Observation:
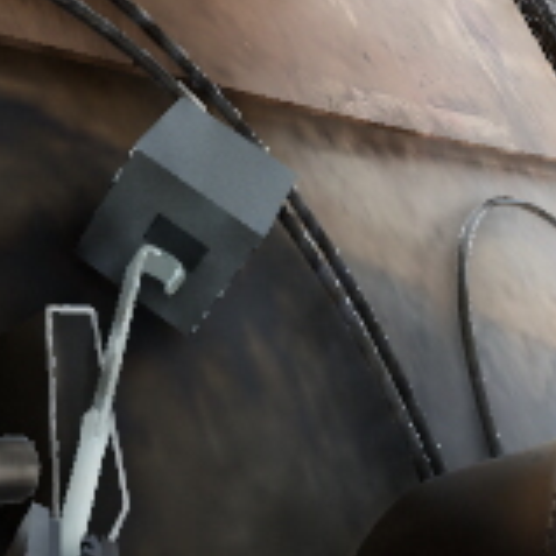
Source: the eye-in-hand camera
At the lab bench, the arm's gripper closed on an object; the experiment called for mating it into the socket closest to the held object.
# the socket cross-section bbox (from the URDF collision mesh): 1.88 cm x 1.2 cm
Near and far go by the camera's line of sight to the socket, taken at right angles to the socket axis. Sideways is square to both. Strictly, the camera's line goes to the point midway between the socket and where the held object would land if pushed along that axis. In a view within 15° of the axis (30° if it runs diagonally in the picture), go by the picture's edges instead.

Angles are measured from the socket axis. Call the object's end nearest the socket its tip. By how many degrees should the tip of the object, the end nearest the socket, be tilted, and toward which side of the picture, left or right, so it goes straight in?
15° to the right
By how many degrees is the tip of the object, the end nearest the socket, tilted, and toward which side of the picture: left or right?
15° to the left
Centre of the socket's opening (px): (175, 243)
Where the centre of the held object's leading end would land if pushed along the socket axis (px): (174, 238)
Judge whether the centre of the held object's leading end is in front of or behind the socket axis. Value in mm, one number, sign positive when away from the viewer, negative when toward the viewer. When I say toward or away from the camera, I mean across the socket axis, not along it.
-1.5
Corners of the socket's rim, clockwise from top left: (158, 212), (209, 248), (191, 274), (141, 238)
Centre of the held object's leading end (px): (158, 261)
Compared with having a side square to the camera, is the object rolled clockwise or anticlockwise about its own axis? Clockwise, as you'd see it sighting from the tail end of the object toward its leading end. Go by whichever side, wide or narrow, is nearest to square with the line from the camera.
Clockwise
